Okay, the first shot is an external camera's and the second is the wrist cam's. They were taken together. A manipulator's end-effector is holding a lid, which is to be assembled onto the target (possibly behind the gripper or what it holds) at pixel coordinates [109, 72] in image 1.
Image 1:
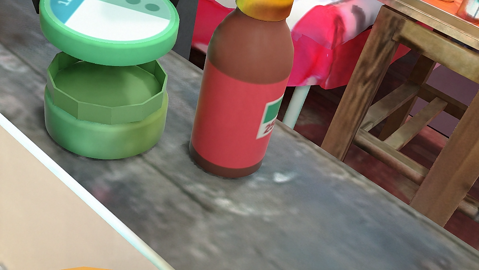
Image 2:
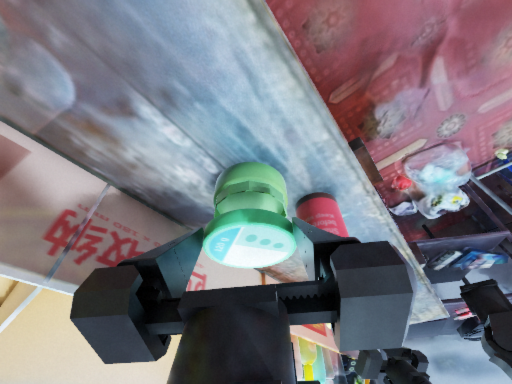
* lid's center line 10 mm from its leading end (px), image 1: [111, 15]
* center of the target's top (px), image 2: [250, 216]
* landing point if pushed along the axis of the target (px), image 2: [250, 211]
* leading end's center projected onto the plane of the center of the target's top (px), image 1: [108, 66]
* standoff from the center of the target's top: 30.0 mm
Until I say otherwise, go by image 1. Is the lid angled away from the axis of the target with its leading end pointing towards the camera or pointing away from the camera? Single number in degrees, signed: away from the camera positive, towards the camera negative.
3
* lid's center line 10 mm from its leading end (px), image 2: [249, 243]
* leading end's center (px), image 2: [249, 234]
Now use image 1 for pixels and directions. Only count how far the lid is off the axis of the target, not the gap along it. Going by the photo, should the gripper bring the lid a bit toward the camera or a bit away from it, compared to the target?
A bit toward the camera, 8.2 mm.
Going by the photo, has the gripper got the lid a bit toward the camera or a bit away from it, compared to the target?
A bit away from the camera, 8.2 mm.
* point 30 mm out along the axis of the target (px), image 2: [250, 239]
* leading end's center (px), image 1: [110, 28]
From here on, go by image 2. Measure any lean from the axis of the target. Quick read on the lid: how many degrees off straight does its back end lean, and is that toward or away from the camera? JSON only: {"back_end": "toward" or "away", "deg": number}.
{"back_end": "away", "deg": 3}
